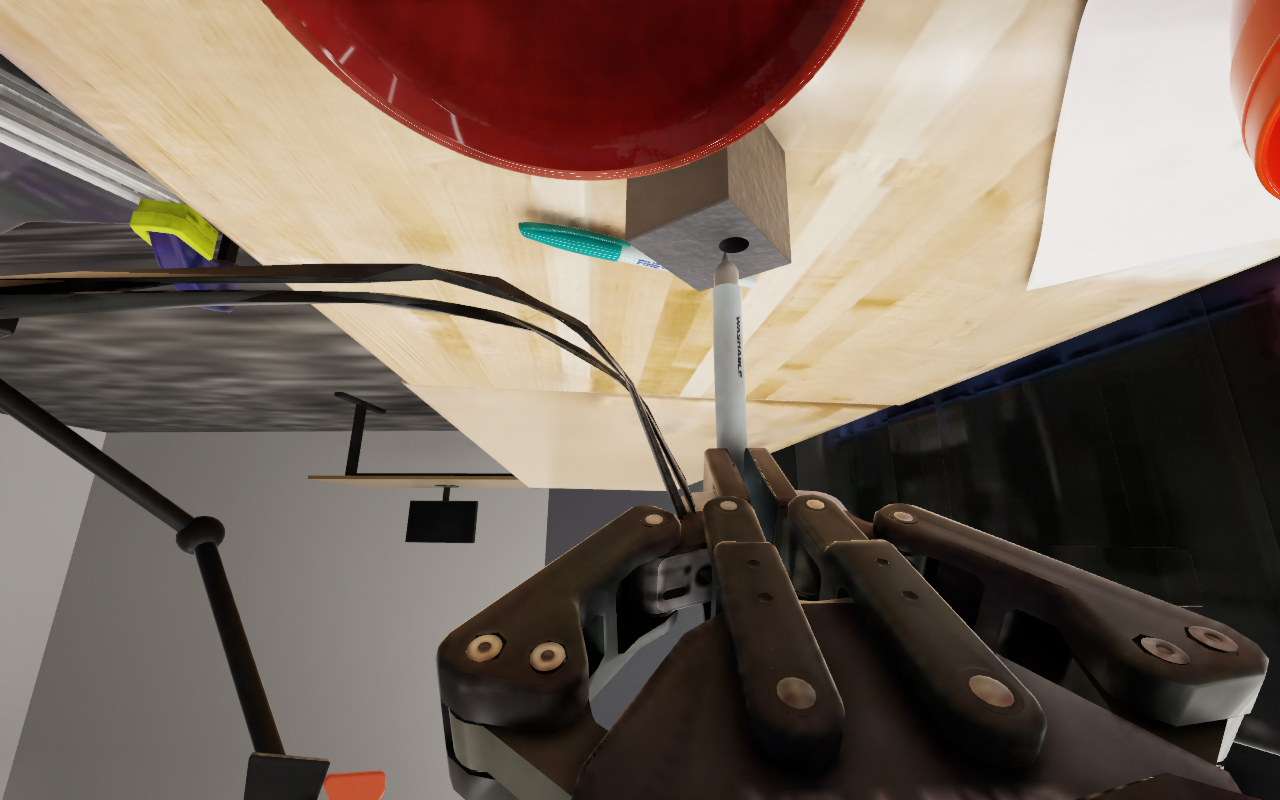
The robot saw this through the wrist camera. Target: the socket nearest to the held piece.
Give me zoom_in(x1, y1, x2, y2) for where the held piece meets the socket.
zoom_in(660, 210, 810, 360)
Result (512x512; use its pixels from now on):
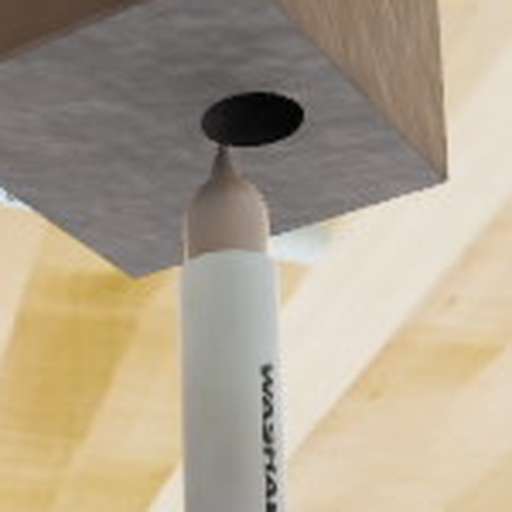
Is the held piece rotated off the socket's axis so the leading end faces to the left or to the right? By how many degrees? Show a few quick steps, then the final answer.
Leading end at (222,145)
30 mm back along its center line: (231,409)
If it were straight, that would be at (229,407)
The difference has a component of 2.1 px to the right
At about 9.85 px/mm, that's 2.1 / 9.85 = 0.2 mm
Its back end leans asin(0.2 / 30) = 0° that way
Answer: 0 deg
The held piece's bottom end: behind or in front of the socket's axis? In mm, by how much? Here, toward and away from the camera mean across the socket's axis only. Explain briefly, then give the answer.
Leading end at (222,145), socket at (252,120)
Gap along the axis ≈ 4.0 mm
Pushed straight in, it lands at (221,112)
Its miss has a component of 10.1 px toward the viewer
Scale that way ≈ 4.94 px/mm
Offset = 10.1 / 4.94 = 2.0 mm
Answer: in front, 2.0 mm
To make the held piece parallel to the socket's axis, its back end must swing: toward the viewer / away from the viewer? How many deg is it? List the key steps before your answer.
If it were straight, the held piece would be seen about 60° from end-on
It's seen about 61° from end-on
Its back end leans 61 - 60 = 1° away from the viewer, so its leading end points toward the viewer
Answer: toward, 1 deg
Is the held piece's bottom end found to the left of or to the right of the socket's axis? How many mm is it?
left, 3.2 mm
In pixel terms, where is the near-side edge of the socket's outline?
(251,92)
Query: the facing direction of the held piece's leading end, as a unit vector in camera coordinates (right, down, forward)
[0.01, -0.97, 0.23]
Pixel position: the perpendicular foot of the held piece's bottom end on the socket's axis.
(253,153)
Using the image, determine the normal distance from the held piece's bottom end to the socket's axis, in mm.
3.8 mm
